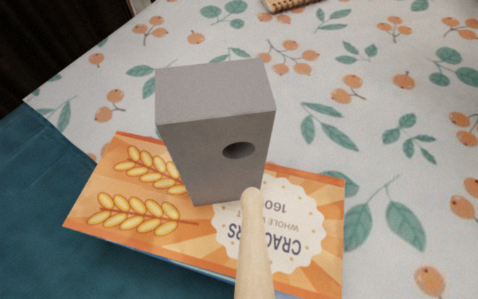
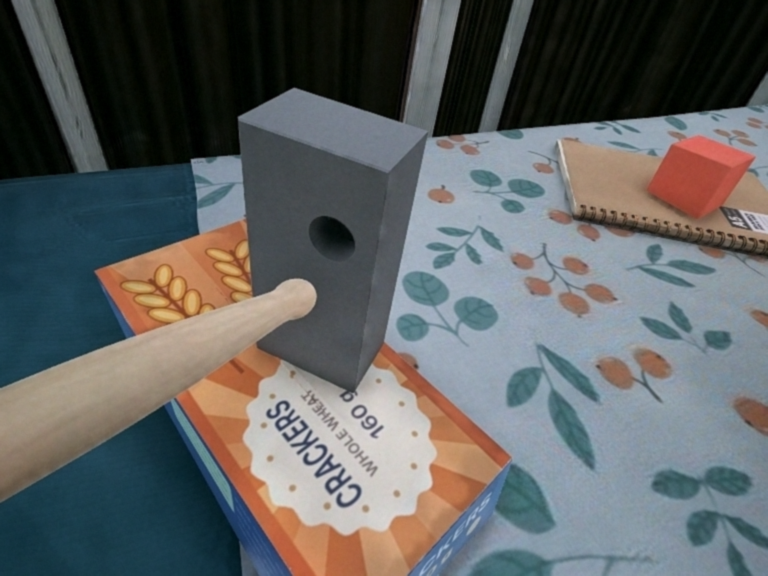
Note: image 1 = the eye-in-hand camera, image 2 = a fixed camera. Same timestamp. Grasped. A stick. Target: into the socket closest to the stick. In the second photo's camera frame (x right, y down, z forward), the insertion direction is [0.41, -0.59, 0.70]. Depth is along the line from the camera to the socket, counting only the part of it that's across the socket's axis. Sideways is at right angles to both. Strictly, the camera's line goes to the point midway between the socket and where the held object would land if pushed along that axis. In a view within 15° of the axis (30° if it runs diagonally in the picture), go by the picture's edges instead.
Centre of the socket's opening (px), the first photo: (238, 150)
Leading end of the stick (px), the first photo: (251, 189)
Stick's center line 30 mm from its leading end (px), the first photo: (253, 250)
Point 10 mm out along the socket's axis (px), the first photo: (242, 169)
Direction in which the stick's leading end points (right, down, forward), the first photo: [0.02, -0.70, 0.71]
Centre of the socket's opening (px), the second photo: (331, 239)
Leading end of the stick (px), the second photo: (310, 290)
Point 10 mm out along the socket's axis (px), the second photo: (315, 256)
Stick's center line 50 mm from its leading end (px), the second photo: (157, 366)
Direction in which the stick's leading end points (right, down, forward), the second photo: [0.50, -0.30, 0.81]
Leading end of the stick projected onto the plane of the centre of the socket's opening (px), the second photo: (340, 256)
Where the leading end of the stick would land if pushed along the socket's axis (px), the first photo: (245, 155)

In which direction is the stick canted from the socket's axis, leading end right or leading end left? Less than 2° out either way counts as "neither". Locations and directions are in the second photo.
Right

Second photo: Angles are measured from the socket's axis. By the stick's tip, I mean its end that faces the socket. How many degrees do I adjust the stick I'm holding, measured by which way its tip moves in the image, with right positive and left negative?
-16°

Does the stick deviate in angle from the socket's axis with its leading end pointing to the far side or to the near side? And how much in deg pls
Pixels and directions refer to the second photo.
Far side, 9°

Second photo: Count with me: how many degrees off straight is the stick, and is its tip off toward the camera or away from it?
9 degrees, away from the camera.

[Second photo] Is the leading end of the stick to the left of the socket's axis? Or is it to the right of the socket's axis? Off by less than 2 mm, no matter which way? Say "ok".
Right

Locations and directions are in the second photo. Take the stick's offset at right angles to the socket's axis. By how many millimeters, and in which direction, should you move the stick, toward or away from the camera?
3.2 mm toward the camera

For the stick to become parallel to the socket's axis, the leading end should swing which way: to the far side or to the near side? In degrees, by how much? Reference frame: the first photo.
Near side, 17°
